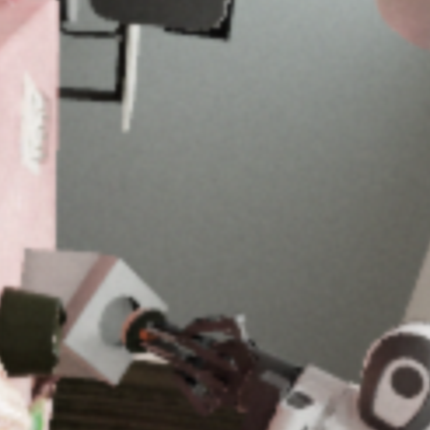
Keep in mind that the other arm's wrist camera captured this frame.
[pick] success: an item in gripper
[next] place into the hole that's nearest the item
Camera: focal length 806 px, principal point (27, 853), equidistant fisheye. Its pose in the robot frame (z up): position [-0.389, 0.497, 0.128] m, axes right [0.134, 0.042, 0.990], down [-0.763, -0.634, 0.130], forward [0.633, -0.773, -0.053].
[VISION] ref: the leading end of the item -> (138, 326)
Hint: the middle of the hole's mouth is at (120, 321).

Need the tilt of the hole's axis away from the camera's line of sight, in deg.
46.0 degrees
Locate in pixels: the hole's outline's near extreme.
(100, 315)
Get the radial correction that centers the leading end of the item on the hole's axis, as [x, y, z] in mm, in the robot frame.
[-0.7, -0.7, -0.7]
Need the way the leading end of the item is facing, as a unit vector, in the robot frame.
[0.67, 0.23, -0.71]
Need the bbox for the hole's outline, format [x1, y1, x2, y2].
[98, 295, 141, 348]
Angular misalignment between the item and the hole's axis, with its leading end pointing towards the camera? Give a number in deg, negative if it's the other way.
5.3
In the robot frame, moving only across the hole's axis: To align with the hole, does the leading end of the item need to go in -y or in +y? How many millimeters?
Unclear from this view: somewhere between 6.0 mm -y and 13.0 mm +y. I'd look again from closer, or from another side.
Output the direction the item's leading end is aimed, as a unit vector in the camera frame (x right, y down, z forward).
[-0.61, -0.74, 0.28]
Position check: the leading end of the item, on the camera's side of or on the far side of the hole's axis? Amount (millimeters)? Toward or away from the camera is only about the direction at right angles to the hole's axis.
Hard to tell from this view: somewhere between 20.0 mm to the camera's side and 4.0 mm to the far side. A closer look or another angle would help.
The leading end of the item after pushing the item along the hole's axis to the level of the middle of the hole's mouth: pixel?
(121, 321)
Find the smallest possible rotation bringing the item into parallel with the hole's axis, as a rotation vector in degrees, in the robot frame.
[-9, -1, -9]
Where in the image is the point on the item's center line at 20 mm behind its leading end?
(150, 334)
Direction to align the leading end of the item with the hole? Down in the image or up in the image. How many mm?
Unclear from this view: somewhere between 10.0 mm up and 8.0 mm down. A closer look or another angle would help.
